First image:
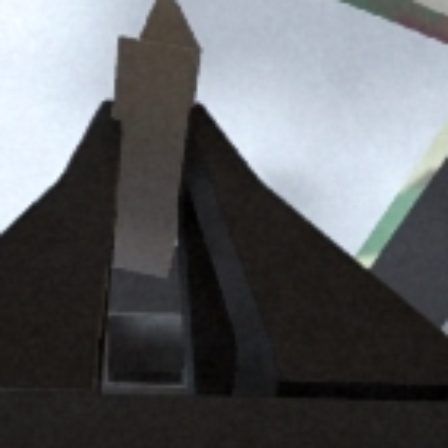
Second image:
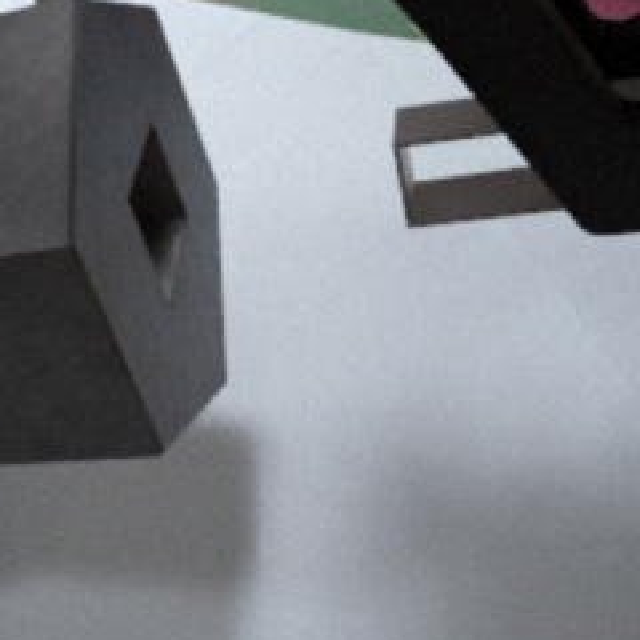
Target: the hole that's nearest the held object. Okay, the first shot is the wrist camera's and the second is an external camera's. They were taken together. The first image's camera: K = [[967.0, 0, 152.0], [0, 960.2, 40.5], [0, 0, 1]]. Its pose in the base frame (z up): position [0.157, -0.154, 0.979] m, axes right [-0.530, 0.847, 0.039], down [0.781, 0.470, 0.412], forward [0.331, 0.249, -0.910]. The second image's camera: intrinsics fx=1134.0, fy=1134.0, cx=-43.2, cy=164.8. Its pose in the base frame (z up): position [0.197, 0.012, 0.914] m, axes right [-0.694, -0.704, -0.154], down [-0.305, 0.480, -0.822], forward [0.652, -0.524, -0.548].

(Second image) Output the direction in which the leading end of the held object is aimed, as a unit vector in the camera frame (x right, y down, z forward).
[-0.89, 0.14, 0.44]
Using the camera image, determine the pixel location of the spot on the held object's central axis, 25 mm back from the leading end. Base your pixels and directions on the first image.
(150, 152)
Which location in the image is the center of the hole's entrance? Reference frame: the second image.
(159, 209)
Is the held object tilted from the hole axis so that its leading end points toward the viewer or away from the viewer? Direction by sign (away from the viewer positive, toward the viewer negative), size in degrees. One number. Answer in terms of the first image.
-2
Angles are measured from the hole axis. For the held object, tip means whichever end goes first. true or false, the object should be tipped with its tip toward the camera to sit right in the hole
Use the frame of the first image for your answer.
false
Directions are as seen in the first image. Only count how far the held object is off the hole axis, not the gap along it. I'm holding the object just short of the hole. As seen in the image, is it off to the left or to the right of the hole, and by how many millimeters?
To the left, 4.3 mm
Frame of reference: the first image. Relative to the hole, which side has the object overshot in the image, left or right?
Left
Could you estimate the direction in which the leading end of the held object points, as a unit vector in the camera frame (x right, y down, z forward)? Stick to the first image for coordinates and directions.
[-0.07, 0.79, 0.60]
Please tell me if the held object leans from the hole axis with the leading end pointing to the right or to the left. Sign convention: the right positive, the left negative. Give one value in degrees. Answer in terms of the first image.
0
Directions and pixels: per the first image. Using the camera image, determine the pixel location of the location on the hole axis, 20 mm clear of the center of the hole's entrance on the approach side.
(159, 287)
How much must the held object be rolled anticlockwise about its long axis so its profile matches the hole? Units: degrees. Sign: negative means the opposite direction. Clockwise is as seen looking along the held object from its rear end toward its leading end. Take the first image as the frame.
+13
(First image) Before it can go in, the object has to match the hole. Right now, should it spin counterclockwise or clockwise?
counterclockwise
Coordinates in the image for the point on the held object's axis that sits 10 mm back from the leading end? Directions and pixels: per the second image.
(494, 153)
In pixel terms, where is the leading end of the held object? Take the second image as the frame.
(400, 166)
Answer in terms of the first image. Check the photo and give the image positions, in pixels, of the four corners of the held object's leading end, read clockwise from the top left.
(115, 223), (177, 236), (167, 279), (102, 265)
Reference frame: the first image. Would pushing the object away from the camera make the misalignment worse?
Yes
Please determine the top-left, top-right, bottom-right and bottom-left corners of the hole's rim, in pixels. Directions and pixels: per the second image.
(151, 120), (187, 217), (168, 302), (127, 199)
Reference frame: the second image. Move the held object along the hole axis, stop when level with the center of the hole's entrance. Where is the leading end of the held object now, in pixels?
(169, 203)
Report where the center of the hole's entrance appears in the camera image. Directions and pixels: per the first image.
(151, 348)
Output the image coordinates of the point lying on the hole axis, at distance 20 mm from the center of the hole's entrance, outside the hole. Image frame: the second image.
(324, 183)
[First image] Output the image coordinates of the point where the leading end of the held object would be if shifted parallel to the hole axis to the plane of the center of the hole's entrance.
(131, 339)
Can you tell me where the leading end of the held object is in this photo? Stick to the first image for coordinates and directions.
(140, 250)
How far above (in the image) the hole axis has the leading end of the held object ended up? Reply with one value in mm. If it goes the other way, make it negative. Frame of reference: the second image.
+0.6
